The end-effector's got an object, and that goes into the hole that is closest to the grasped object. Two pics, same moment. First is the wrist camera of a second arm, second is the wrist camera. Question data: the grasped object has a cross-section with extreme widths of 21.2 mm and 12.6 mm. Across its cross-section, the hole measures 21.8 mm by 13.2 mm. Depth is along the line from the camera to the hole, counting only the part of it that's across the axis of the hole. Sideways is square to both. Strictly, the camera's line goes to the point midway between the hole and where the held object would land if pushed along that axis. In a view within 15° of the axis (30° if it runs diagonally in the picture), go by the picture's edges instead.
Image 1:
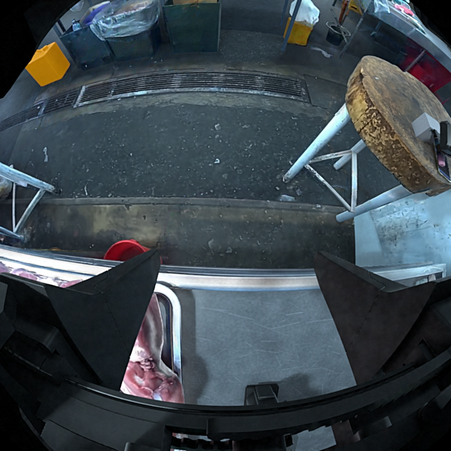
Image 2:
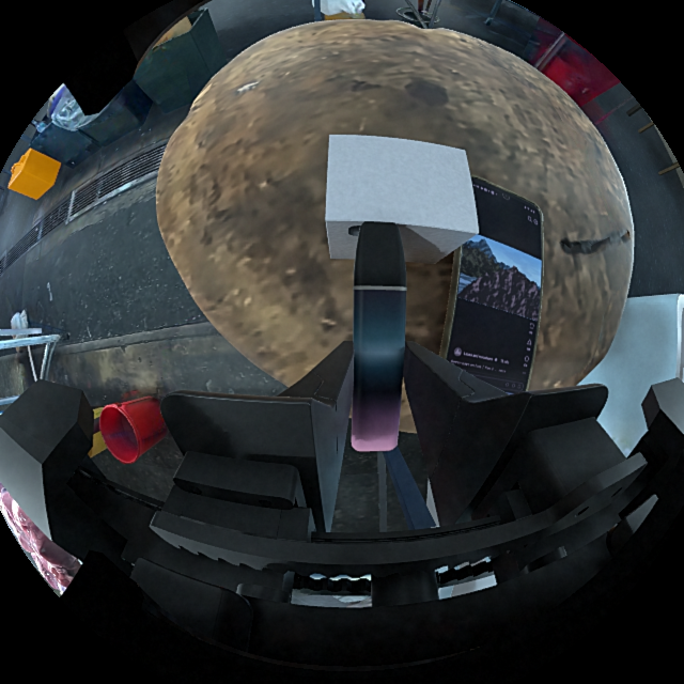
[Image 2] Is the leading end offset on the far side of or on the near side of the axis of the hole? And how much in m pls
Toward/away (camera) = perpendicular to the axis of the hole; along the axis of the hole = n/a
0.0121 m to the near side

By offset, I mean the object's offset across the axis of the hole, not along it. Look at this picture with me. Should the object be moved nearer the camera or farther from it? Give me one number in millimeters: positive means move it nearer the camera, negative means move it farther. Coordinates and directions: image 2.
-12.1 mm

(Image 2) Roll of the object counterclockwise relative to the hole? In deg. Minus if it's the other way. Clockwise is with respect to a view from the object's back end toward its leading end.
0

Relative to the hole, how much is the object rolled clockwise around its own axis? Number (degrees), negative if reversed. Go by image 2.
0

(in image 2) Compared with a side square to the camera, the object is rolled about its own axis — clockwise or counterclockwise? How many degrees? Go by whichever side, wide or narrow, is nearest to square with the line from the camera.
8° clockwise

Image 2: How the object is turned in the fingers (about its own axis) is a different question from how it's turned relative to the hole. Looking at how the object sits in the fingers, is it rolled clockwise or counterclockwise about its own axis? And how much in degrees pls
1° clockwise

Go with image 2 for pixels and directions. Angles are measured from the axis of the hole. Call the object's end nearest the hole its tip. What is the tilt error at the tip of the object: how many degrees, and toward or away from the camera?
7° toward the camera

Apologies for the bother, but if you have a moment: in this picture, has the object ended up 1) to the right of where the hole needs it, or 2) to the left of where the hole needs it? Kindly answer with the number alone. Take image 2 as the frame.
1
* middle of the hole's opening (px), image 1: (431, 131)
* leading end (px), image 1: (435, 130)
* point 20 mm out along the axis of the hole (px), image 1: (433, 138)
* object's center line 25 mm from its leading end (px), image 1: (437, 138)
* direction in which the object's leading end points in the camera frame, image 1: [0.12, -0.99, 0.04]
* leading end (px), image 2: (379, 223)
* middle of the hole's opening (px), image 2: (372, 231)
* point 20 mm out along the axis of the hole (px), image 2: (372, 273)
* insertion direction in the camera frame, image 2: [0.02, -1.00, -0.04]
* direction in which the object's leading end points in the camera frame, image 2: [0.00, -0.99, -0.17]
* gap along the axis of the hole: 0.0008 m
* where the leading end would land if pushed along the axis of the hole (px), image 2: (379, 221)
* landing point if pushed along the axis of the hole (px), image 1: (435, 129)

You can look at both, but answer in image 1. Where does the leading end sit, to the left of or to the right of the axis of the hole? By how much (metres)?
0.0117 m right

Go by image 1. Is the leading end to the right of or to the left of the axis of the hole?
right
